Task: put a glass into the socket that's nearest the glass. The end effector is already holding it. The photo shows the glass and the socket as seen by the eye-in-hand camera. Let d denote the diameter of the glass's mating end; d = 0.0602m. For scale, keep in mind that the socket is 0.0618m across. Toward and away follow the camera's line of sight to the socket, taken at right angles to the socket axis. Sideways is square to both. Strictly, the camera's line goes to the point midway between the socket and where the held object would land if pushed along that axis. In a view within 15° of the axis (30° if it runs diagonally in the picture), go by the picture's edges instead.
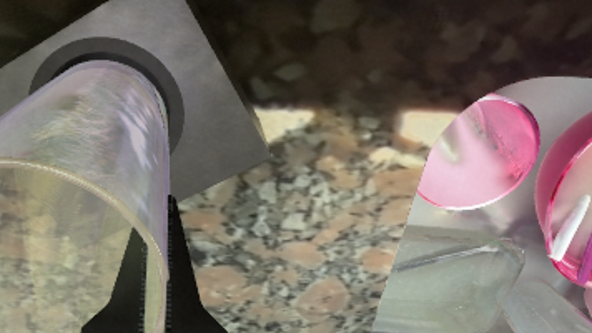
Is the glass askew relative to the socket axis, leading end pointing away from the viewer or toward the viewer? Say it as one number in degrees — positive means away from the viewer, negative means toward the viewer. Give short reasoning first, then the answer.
If it were straight, the glass would be seen about 25° from end-on
It's seen about 24° from end-on
Its tail end leans 25 - 24 = 1° toward the viewer, so its leading end points away from the viewer
Answer: +1
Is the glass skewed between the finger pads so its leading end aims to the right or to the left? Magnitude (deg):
right, 3°
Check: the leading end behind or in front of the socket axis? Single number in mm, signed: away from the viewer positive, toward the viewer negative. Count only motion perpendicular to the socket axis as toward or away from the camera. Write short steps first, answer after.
Leading end at (106, 118), socket at (106, 115)
Gap along the axis ≈ 13.9 mm
Pushed straight in, it lands at (111, 107)
Its miss has a component of 8.9 px toward the viewer
Scale that way ≈ 1.9 px/mm
Offset = 8.9 / 1.9 = 4.7 mm
Answer: -4.7
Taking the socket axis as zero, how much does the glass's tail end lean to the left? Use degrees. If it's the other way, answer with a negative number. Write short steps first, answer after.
Leading end at (106, 118)
50 mm back along its center line: (81, 170)
If it were straight, that would be at (83, 174)
The difference has a component of 3.2 px to the left
At about 2.87 px/mm, that's 3.2 / 2.87 = 1.1 mm
Its tail end leans asin(1.1 / 50) = 1° that way, so its leading end points to the right
Answer: +1
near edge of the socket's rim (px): (130, 58)
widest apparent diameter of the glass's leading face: 122 px
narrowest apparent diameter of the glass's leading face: 110 px
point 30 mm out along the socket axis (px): (94, 142)
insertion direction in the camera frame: [0.02, -0.43, 0.90]
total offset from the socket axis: 4.8 mm
